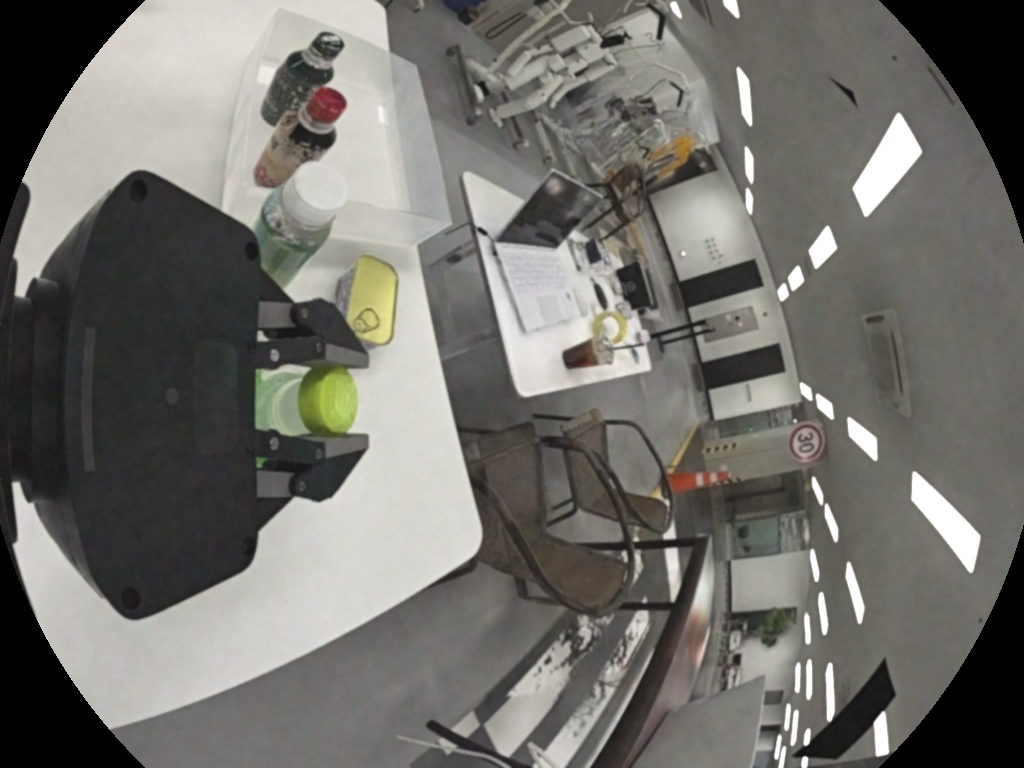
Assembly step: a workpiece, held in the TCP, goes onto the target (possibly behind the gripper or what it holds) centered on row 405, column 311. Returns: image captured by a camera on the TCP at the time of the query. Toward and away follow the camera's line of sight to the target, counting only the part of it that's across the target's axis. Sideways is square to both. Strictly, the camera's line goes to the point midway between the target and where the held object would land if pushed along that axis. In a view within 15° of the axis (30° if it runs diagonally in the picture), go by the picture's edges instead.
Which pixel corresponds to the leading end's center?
(320, 400)
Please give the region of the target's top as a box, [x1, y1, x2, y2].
[285, 378, 335, 433]
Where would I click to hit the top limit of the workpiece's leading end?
(314, 365)
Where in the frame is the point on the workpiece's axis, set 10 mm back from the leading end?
(338, 400)
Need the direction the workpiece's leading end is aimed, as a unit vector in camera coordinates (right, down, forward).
[-0.99, 0.03, 0.15]
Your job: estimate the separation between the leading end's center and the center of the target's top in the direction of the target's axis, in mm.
11.8 mm
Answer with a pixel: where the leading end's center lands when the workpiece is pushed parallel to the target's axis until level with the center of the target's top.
(310, 405)
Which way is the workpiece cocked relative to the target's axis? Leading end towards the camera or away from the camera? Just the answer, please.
towards
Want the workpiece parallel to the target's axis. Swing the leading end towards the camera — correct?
no
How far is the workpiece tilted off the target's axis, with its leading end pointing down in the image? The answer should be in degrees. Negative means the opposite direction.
-18
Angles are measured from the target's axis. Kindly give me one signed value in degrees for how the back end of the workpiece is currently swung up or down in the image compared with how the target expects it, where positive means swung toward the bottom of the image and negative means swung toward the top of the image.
+18°
